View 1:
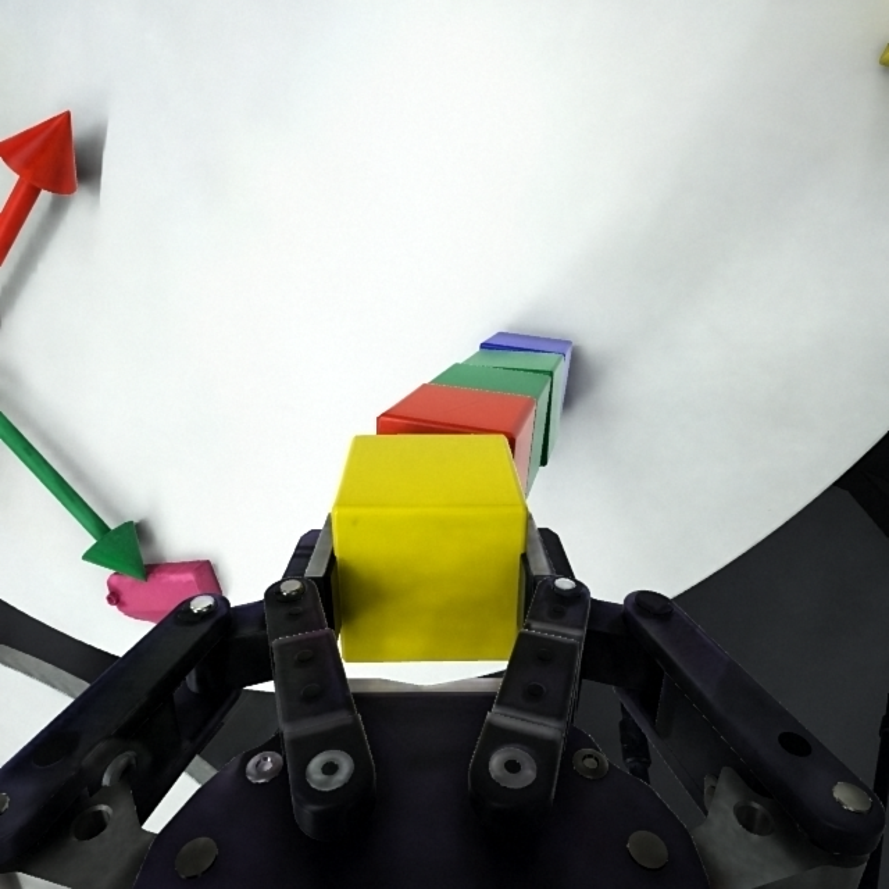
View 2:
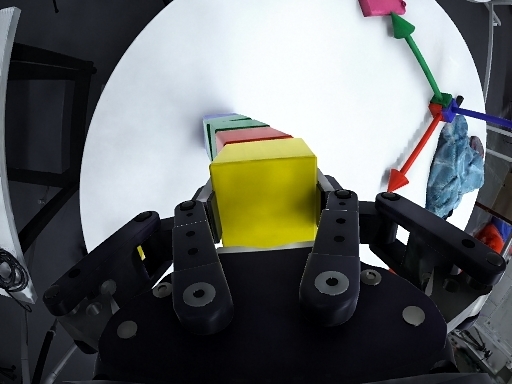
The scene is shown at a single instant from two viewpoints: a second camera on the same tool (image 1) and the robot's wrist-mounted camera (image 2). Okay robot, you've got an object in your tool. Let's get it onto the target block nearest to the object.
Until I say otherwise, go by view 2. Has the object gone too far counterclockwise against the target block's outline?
Yes

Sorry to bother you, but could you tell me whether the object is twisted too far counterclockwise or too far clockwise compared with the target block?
Counterclockwise

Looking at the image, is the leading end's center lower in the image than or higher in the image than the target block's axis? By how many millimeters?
higher, 0.2 mm

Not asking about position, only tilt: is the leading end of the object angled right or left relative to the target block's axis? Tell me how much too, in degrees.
right, 17°

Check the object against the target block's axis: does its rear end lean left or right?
left
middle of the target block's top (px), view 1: [439, 491]
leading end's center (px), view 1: [429, 502]
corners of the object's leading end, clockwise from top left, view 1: [351, 433], [506, 432], [501, 564], [359, 565]
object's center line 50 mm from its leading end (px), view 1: [427, 590]
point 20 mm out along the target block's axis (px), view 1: [421, 515]
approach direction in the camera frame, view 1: [0.28, -0.31, 0.91]
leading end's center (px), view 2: [266, 177]
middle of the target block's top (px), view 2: [261, 173]
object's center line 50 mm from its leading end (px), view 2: [268, 211]
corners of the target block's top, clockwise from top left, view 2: [223, 142], [294, 135], [294, 199], [229, 210]
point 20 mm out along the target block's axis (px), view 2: [271, 183]
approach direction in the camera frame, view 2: [-0.27, -0.38, 0.88]
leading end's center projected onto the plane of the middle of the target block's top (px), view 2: [262, 172]
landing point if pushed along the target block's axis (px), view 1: [437, 491]
